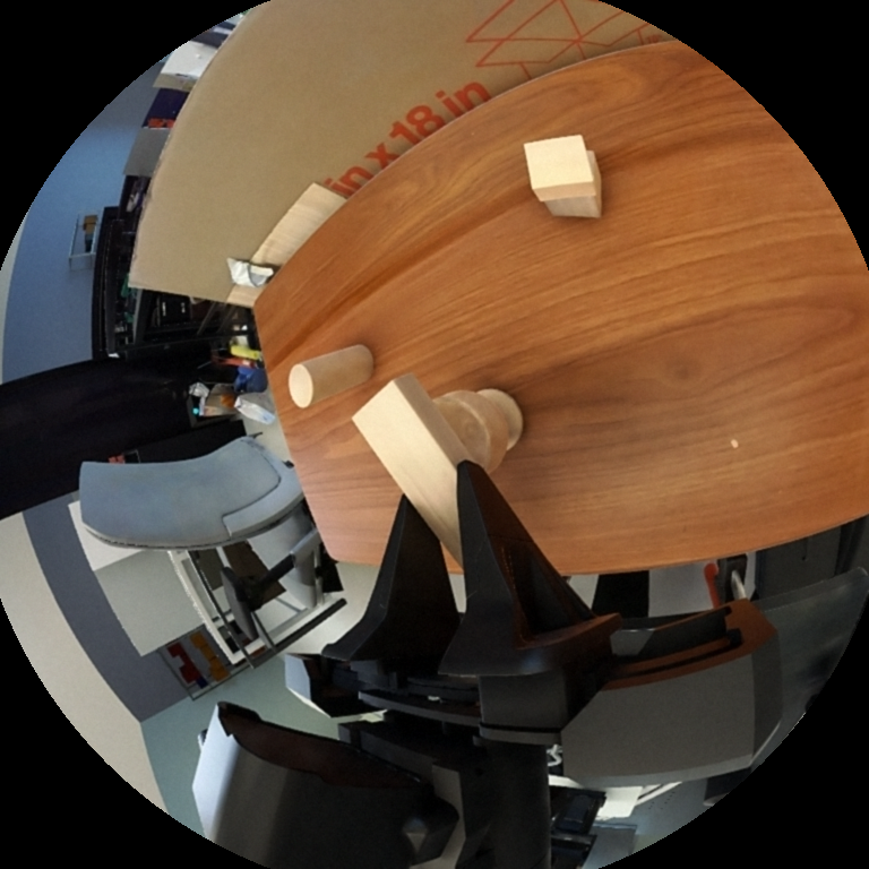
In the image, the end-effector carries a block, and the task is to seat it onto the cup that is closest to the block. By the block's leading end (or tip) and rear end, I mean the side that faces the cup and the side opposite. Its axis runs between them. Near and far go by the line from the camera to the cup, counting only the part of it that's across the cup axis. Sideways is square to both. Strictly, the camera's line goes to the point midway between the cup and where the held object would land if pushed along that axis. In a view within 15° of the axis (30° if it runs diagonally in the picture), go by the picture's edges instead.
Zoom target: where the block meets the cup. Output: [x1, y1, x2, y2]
[300, 320, 580, 600]
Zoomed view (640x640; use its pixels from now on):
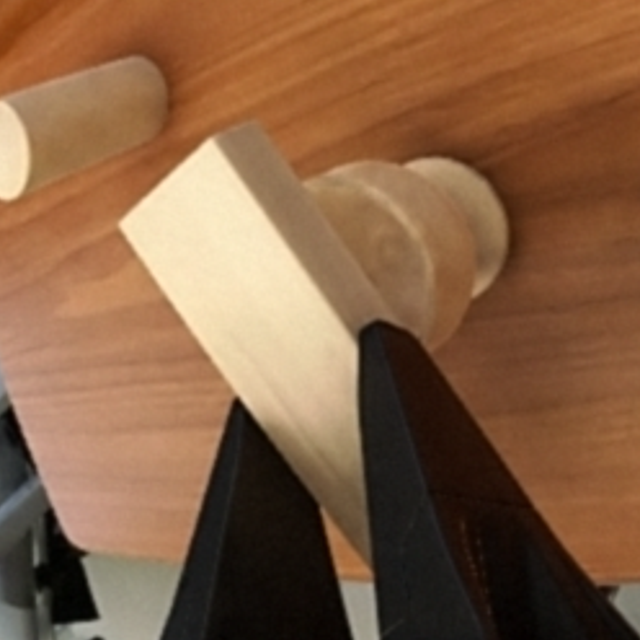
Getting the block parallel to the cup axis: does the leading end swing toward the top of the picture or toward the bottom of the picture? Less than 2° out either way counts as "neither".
Down
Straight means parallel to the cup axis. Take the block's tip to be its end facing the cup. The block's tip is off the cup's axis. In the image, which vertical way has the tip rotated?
Up
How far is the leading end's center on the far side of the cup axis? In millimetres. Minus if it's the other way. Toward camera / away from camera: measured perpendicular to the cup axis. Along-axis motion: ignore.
-6.4
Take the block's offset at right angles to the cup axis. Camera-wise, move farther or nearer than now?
Farther
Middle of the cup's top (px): (336, 284)
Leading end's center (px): (345, 358)
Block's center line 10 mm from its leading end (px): (321, 384)
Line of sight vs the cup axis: 35.2°
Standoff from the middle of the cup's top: 18.6 mm
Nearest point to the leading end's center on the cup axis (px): (286, 310)
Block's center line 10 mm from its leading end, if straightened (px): (316, 377)
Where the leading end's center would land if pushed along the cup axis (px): (390, 327)
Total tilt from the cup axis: 8.6°
